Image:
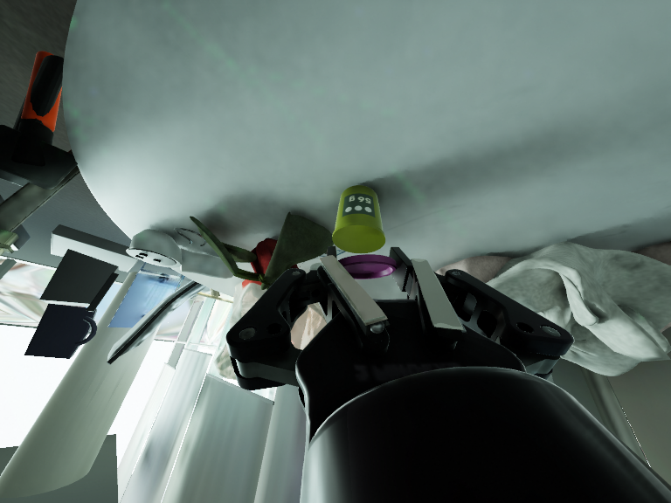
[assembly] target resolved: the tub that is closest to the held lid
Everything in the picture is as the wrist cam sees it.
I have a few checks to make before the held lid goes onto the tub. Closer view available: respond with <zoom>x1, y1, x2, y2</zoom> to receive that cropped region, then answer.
<zoom>310, 200, 440, 330</zoom>
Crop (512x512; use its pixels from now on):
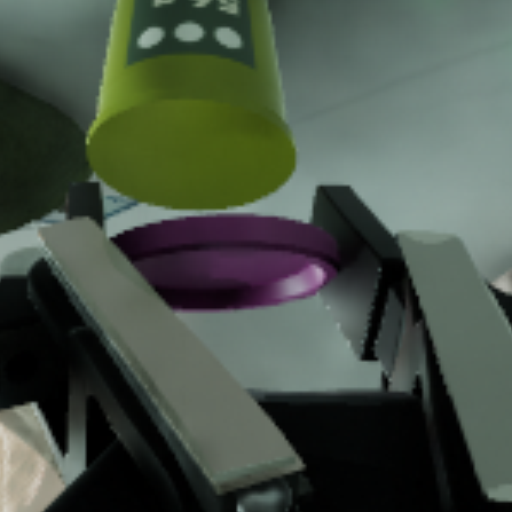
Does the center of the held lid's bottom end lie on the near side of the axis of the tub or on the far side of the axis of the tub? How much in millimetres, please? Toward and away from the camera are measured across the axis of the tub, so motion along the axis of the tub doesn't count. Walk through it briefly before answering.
Leading end at (214, 255), tub at (189, 161)
Gap along the axis ≈ 22.3 mm
Pushed straight on, it lands at (217, 164)
Its miss has a component of 2.1 px to the far side
Scale that way ≈ 2.35 px/mm
Offset = 2.1 / 2.35 = 0.9 mm
Final answer: 0.9 mm to the far side
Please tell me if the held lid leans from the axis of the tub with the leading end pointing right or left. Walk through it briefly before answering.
Leading end at (214, 255)
10 mm back along its center line: (216, 301)
If it were straight, that would be at (212, 299)
The difference has a component of 4.6 px right
At about 4.94 px/mm, that's 4.6 / 4.94 = 0.9 mm
Its back end leans asin(0.9 / 10) = 5° that way, so its leading end points left
Final answer: left
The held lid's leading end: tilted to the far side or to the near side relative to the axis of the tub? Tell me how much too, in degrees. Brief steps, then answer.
Leading end at (214, 255)
10 mm back along its center line: (216, 301)
If it were straight, that would be at (212, 299)
The difference has a component of 2.3 px to the far side
At about 1.81 px/mm, that's 2.3 / 1.81 = 1.3 mm
Its back end leans asin(1.3 / 10) = 7° that way, so its leading end points to the near side
Final answer: 7° to the near side
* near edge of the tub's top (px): (190, 98)
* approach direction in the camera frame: [0.10, -0.88, 0.47]
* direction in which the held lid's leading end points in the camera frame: [0.00, -0.93, 0.37]
